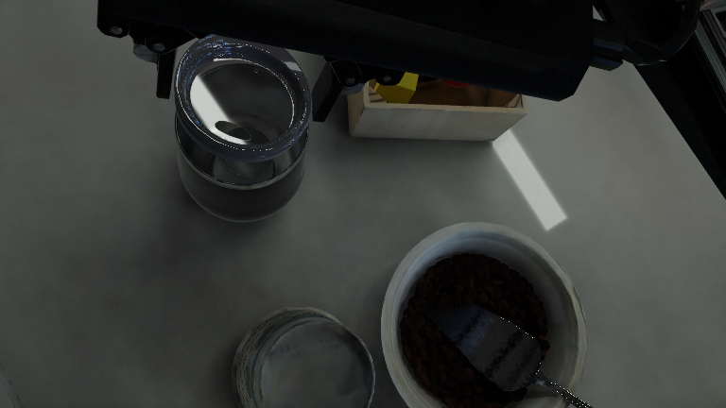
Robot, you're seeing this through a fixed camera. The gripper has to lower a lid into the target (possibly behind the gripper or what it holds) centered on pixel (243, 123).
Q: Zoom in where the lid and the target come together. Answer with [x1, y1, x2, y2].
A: [130, 0, 370, 240]
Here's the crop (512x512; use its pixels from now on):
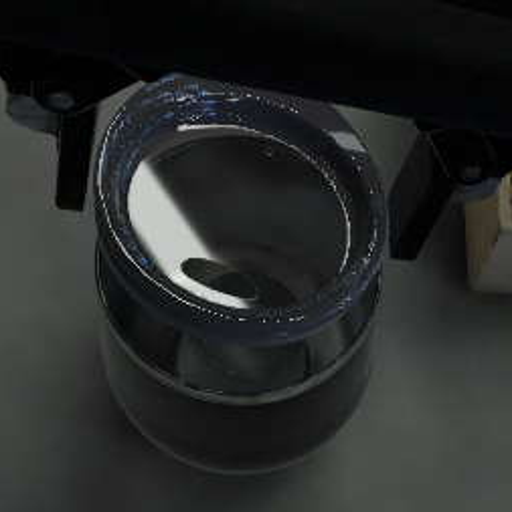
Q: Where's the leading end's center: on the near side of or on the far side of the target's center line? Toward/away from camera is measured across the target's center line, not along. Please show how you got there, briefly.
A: Leading end at [238, 230], target at [241, 262]
Gap along the axis ≈ 12.2 mm
Pushed straight in, it lands at [238, 247]
Its miss has a component of 14.9 px to the far side
Scale that way ≈ 3.31 px/mm
Offset = 14.9 / 3.31 = 4.5 mm
So: Far side
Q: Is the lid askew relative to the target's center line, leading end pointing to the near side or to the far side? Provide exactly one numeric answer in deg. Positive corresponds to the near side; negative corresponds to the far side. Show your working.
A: Leading end at [238, 230]
10 mm back along its center line: [244, 209]
If it were straight, that would be at [238, 215]
The difference has a component of 6.8 px to the far side
At about 3.49 px/mm, that's 6.8 / 3.49 = 1.9 mm
Its top leans asin(1.9 / 10) = 11° that way, so its leading end points to the near side
So: 11
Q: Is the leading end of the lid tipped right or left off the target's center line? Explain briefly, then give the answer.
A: Leading end at [238, 230]
10 mm back along its center line: [244, 209]
If it were straight, that would be at [238, 215]
The difference has a component of 6.7 px right
At about 3.87 px/mm, that's 6.7 / 3.87 = 1.7 mm
Its top leans asin(1.7 / 10) = 10° that way, so its leading end points left
So: Left
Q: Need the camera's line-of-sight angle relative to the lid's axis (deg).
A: 36
